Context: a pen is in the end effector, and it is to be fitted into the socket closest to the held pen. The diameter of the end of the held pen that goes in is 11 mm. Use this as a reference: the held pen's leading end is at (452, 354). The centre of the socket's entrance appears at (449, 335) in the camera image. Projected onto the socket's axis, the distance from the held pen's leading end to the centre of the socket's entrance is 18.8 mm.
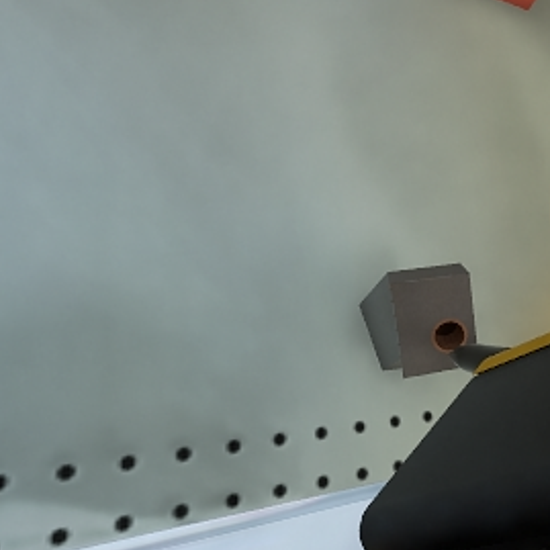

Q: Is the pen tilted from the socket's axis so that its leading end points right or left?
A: left

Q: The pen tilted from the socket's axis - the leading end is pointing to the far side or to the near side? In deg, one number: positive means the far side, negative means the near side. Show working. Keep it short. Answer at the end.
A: Leading end at (452, 354)
20 mm back along its center line: (474, 358)
If it were straight, that would be at (459, 372)
The difference has a component of 5.3 px to the near side
At about 2.45 px/mm, that's 5.3 / 2.45 = 2.2 mm
Its tail end leans asin(2.2 / 20) = 6° that way, so its leading end points to the far side
So: +6
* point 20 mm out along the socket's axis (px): (456, 350)
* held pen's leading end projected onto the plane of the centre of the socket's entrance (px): (446, 340)
